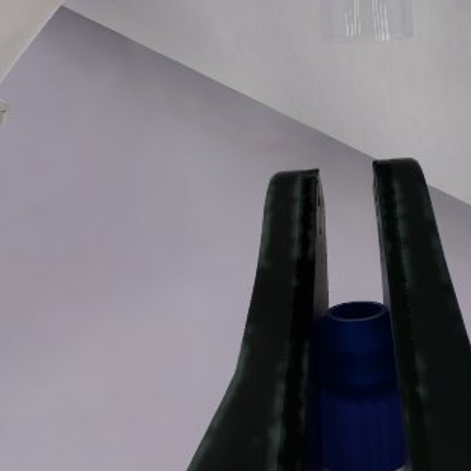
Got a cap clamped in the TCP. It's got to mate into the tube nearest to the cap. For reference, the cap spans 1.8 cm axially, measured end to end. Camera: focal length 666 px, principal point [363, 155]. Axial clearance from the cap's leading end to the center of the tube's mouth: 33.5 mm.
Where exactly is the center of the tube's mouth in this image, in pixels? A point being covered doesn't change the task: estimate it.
[368, 38]

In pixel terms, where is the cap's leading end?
[356, 310]

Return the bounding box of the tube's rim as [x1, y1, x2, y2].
[329, 33, 407, 42]

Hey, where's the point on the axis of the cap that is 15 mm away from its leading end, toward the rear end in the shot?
[365, 428]

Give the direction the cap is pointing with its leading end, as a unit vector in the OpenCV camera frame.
[-0.07, -0.99, -0.09]

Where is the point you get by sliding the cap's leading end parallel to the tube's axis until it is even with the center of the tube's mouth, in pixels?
[337, 33]

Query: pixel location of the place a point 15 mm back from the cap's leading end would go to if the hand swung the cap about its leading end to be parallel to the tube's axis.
[364, 429]

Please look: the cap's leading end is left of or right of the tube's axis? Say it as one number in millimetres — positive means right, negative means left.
-3.7

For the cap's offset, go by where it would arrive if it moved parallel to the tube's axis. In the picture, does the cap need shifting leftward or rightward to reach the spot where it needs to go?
It needs shifting rightward.

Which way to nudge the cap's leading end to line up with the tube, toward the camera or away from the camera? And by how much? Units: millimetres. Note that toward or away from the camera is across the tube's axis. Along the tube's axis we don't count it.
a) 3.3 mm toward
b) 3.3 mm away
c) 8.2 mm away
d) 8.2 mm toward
c

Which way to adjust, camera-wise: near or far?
Far.

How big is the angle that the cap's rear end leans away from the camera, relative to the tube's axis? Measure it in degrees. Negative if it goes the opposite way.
1
